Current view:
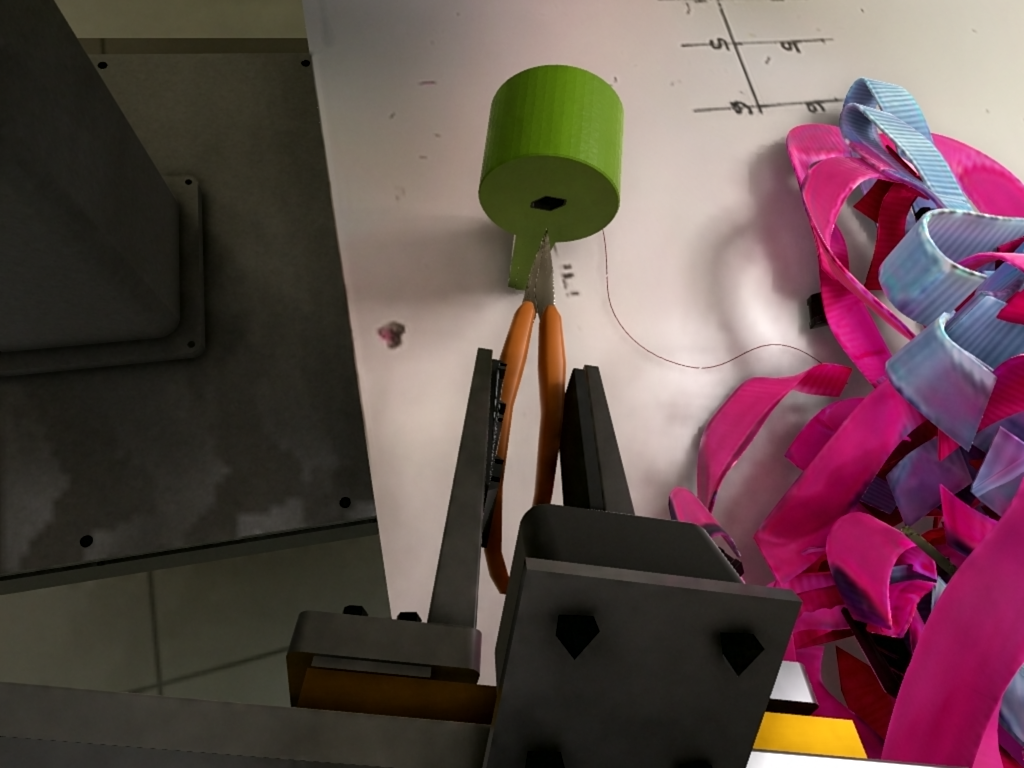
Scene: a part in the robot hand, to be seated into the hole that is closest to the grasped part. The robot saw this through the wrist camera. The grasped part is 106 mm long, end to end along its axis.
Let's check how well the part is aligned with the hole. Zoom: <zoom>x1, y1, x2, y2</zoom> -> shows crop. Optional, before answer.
<zoom>420, 140, 620, 340</zoom>
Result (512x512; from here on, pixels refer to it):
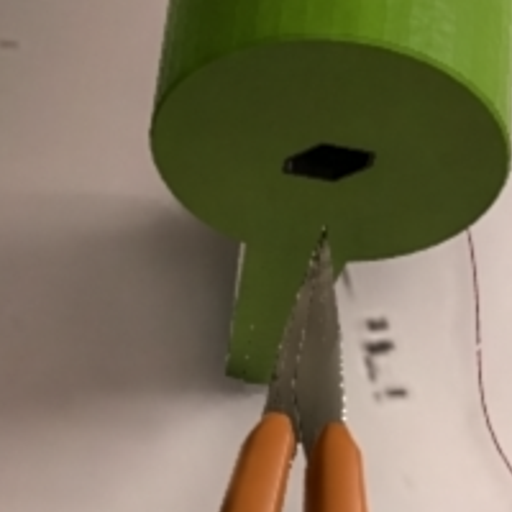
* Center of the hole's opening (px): (328, 162)
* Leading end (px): (323, 229)
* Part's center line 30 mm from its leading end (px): (300, 457)
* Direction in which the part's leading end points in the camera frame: [0.11, -0.94, 0.32]
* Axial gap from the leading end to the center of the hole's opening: 11.8 mm
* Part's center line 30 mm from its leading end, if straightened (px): (301, 456)
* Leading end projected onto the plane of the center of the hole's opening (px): (331, 146)
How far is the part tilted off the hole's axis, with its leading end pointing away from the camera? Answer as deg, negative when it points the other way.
-0.9
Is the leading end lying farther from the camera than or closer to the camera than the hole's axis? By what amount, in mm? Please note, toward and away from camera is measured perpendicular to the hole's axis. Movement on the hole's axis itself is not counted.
Closer, 3.2 mm
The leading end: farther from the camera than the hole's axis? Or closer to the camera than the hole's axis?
Closer
